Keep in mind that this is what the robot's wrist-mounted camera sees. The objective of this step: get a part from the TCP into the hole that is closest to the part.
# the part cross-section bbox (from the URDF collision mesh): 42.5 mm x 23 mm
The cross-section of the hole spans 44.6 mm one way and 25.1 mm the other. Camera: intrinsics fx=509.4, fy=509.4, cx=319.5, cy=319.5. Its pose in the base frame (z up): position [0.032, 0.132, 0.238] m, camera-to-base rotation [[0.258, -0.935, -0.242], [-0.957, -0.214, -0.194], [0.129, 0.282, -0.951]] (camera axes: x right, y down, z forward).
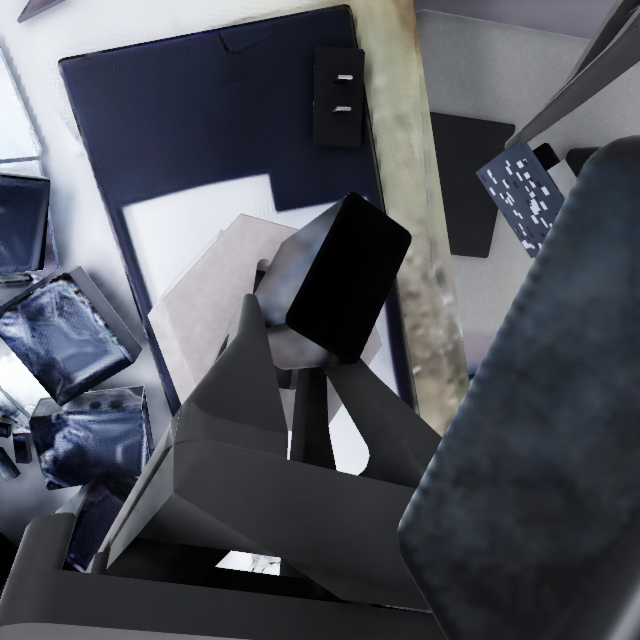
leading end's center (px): (284, 303)
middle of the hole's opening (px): (282, 324)
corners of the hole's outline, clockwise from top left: (258, 256), (321, 272), (306, 392), (239, 382)
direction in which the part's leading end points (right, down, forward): [-0.42, 0.12, 0.90]
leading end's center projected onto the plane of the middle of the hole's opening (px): (283, 304)
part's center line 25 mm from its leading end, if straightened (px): (313, 292)
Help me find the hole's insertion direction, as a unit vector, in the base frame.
[-0.43, 0.20, -0.88]
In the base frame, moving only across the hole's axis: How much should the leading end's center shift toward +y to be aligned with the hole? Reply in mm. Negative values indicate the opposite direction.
-1.2
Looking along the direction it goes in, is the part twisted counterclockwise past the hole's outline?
No.
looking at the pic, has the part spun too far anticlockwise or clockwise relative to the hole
clockwise
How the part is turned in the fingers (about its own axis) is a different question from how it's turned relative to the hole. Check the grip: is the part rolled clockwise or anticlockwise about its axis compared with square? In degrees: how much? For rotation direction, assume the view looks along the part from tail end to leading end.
12° clockwise
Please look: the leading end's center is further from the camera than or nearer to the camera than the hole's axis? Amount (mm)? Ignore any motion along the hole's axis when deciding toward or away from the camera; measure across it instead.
2.8 mm further
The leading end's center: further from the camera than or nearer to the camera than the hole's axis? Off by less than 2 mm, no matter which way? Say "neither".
further
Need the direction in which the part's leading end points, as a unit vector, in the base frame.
[-0.44, 0.20, -0.88]
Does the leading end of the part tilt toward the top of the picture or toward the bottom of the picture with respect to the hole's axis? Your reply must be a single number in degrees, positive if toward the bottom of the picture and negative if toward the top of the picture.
0
